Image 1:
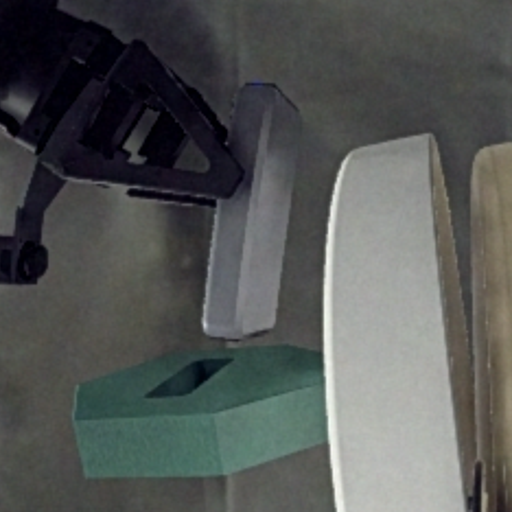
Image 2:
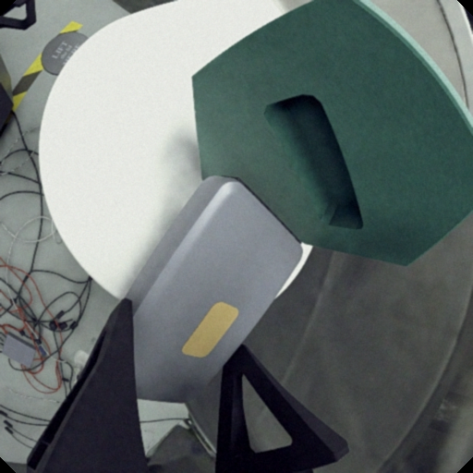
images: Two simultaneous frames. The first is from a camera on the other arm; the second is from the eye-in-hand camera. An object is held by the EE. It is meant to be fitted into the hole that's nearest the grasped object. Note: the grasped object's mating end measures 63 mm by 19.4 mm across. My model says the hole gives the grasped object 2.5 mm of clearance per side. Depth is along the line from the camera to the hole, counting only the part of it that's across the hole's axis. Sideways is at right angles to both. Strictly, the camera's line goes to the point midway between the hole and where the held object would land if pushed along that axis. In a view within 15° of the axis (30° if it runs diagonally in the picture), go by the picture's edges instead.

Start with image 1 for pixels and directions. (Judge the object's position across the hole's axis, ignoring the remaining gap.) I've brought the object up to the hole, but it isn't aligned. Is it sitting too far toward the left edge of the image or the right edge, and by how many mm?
The right edge, 26 mm
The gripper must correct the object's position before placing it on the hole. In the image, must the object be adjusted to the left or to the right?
To the left
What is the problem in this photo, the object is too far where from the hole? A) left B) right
B
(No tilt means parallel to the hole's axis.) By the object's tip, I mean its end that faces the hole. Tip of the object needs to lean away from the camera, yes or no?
Yes
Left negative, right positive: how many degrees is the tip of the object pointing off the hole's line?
-13°
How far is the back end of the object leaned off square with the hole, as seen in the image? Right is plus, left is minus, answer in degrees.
13°
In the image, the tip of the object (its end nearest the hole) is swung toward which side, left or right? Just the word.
left
